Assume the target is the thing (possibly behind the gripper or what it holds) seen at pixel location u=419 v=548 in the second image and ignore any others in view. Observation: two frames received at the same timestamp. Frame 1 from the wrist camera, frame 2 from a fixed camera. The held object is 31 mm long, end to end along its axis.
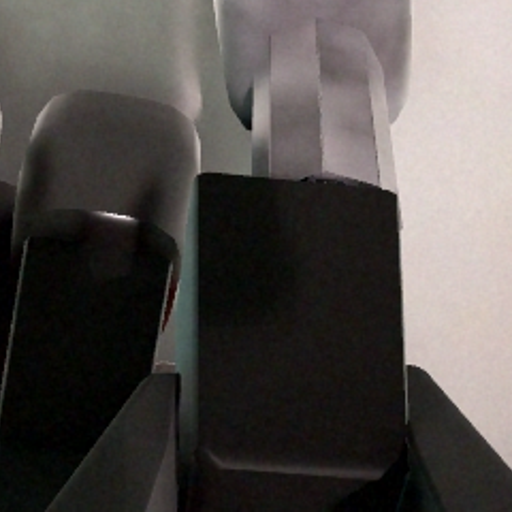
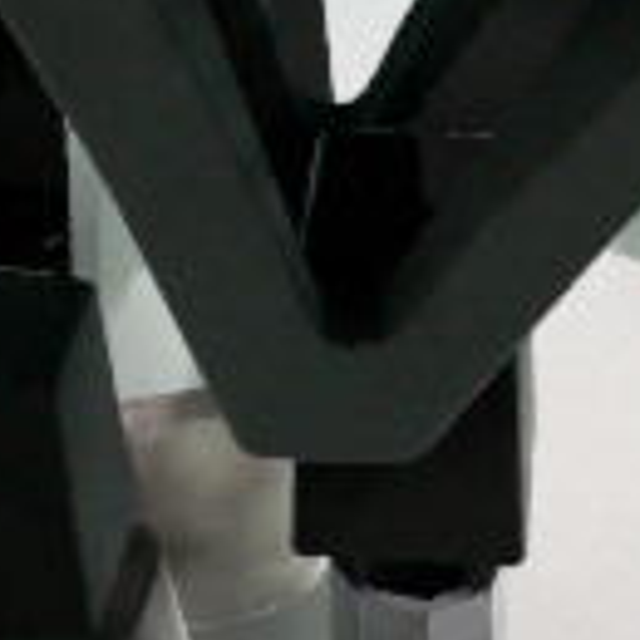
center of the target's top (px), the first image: x=326, y=230
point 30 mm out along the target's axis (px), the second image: x=419, y=271
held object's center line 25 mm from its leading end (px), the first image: x=288, y=469
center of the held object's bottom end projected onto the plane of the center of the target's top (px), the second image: x=415, y=513
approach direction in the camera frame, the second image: [-0.01, 0.77, 0.64]
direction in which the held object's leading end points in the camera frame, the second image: [-0.01, 0.77, 0.64]
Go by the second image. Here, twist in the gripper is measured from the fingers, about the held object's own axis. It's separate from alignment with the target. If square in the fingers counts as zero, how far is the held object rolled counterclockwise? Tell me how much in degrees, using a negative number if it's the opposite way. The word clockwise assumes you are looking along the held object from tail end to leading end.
-9
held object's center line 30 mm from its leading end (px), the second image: x=415, y=197
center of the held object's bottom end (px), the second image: x=415, y=479
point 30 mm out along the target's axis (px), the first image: x=339, y=478
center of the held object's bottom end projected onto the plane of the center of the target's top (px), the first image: x=283, y=230
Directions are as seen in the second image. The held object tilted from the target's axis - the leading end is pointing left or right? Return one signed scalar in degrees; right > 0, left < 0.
0
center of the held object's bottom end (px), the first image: x=284, y=258
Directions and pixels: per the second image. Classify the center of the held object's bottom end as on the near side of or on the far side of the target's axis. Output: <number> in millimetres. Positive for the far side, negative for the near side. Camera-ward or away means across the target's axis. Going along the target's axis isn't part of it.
+4.2
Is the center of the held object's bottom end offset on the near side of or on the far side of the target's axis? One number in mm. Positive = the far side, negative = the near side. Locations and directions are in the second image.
+4.2
